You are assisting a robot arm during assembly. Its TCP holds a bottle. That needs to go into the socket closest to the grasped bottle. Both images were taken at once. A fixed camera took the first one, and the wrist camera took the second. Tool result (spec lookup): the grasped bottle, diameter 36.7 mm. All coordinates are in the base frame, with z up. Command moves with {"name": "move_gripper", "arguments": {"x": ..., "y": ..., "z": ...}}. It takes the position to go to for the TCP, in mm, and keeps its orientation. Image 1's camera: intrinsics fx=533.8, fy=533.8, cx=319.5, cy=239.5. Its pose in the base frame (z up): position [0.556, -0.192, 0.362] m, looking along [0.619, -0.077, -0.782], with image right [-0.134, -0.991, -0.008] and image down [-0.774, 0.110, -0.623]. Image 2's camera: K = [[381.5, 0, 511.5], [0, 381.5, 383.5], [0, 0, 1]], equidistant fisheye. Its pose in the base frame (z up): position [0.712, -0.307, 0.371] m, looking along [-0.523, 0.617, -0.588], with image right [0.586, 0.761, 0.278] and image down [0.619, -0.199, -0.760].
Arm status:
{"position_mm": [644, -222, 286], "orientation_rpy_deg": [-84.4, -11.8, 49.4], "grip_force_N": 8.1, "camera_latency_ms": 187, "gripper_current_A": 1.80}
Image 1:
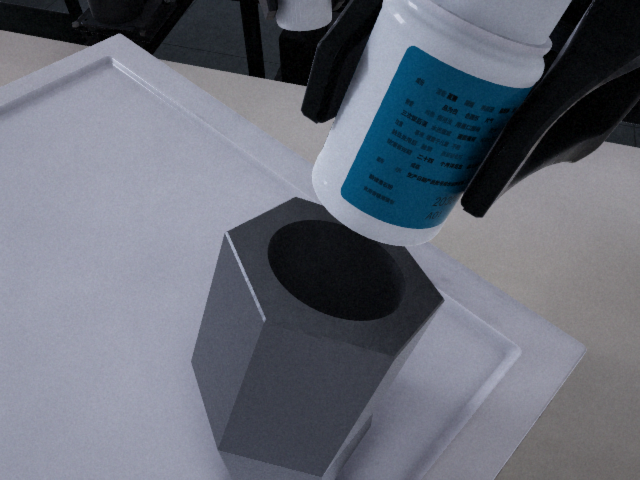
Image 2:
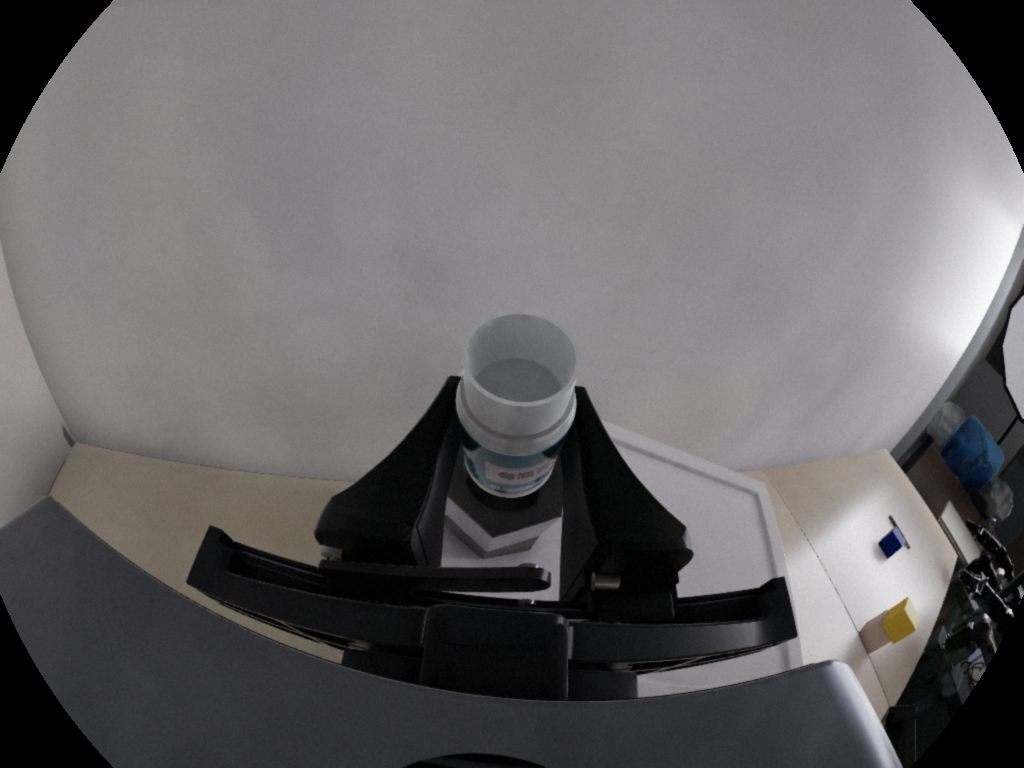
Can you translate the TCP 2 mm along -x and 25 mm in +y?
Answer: {"name": "move_gripper", "arguments": {"x": 642, "y": -197, "z": 286}}
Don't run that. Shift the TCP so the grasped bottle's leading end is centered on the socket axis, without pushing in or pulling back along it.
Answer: {"name": "move_gripper", "arguments": {"x": 643, "y": -220, "z": 287}}
